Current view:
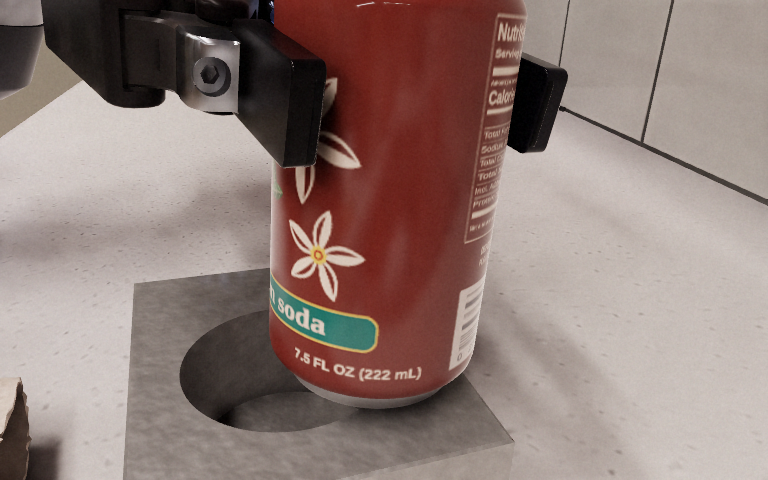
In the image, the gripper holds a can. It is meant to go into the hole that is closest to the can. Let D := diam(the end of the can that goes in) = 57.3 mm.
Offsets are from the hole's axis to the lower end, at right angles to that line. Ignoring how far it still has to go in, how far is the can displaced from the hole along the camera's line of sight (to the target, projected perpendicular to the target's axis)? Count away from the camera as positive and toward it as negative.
-2.4 mm

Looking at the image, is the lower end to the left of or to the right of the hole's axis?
Right

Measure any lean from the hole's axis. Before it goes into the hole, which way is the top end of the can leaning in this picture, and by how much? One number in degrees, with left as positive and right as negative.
-3°

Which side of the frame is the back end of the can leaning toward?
Right

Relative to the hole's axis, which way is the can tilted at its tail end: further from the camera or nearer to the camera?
Further

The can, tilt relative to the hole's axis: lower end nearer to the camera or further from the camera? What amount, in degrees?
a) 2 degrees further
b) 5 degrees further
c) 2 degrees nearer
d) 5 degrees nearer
c
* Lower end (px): (369, 359)
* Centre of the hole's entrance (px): (286, 360)
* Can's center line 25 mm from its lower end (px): (376, 281)
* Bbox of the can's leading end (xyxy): [286, 318, 451, 411]
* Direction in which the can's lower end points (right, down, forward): [-0.08, 0.93, 0.37]
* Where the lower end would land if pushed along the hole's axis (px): (369, 364)
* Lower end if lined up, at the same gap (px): (286, 355)
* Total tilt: 4 degrees
